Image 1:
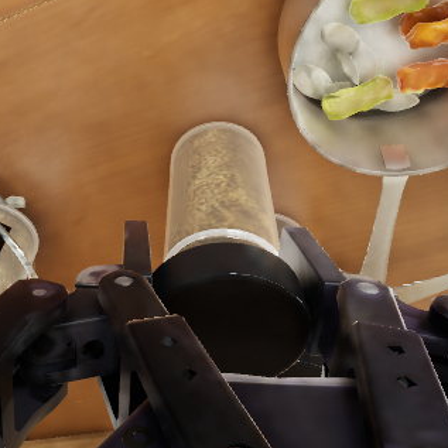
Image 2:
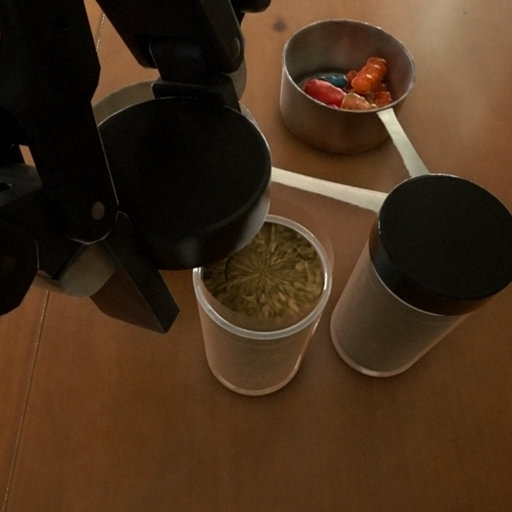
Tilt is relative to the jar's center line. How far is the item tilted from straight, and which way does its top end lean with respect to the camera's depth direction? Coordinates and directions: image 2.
5 degrees, top end away from the camera
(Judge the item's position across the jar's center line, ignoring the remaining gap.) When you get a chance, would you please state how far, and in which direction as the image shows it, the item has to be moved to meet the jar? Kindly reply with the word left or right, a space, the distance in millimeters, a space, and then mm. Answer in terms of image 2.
right 22 mm
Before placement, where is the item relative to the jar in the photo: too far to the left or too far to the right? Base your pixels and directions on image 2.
It's too far to the left.
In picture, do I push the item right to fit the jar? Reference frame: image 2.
Yes
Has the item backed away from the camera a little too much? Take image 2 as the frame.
Yes
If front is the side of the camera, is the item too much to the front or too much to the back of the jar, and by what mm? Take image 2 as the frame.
Too much to the back, 6 mm.
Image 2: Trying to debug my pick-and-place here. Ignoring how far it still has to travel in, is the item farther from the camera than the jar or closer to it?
Farther
